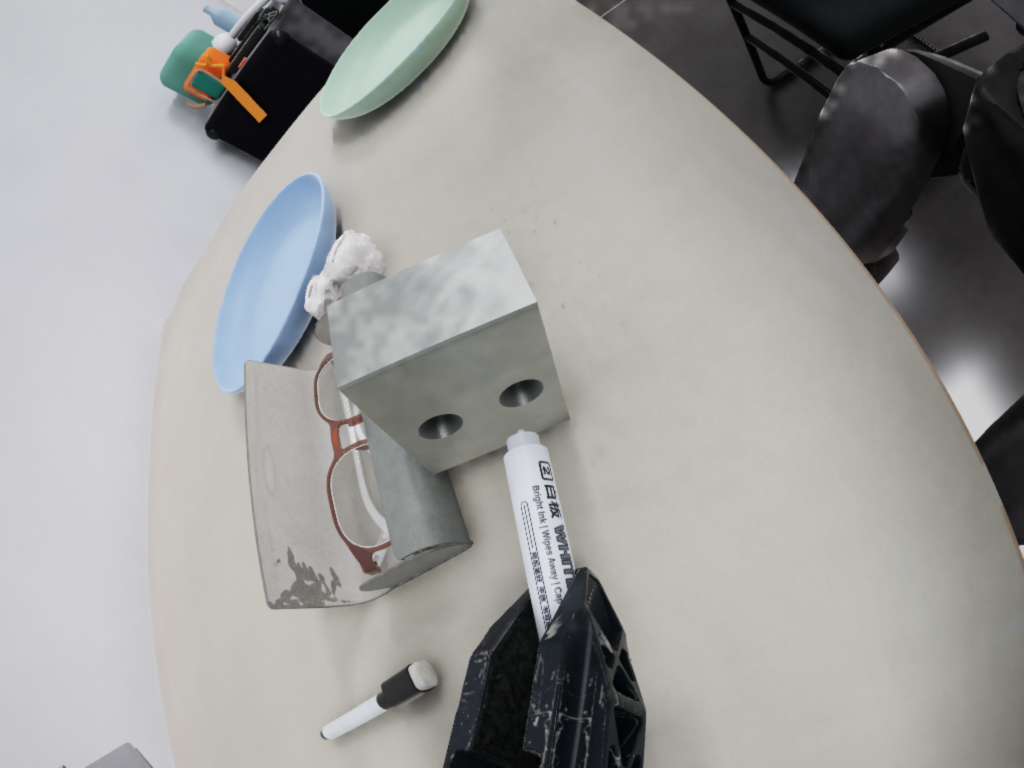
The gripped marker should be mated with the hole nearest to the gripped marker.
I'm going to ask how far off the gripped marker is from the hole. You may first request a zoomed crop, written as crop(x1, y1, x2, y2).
crop(380, 320, 690, 630)
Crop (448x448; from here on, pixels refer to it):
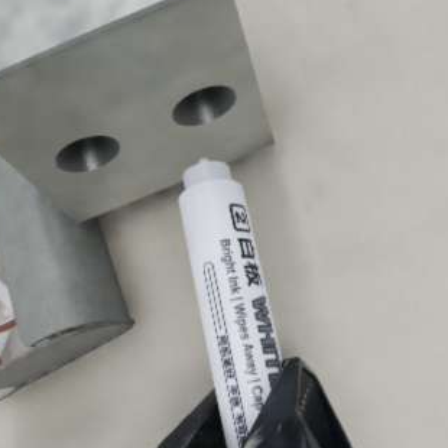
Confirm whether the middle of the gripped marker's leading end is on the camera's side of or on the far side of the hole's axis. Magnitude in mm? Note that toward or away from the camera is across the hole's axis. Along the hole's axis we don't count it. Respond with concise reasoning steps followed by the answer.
Leading end at [203, 158], hole at [204, 106]
Gap along the axis ≈ 11.5 mm
Pushed straight in, it lands at [185, 114]
Its miss has a component of 0.3 px away from the camera
Scale that way ≈ 2.26 px/mm
Offset = 0.3 / 2.26 = 0.1 mm
Final answer: 0.1 mm to the far side
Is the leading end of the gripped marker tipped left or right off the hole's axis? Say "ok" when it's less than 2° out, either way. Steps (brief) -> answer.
Leading end at [203, 158]
50 mm back along its center line: [252, 393]
If it were straight, that would be at [290, 382]
The difference has a component of 38.9 px left
At about 5.39 px/mm, that's 38.9 / 5.39 = 7.2 mm
Its tail end leans asin(7.2 / 50) = 8° that way, so its leading end points right
Final answer: Right
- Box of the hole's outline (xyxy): [172, 85, 236, 126]
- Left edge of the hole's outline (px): [172, 119]
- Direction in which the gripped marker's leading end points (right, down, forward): [-0.18, -0.84, 0.52]
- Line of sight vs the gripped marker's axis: 64°
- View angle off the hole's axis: 60°
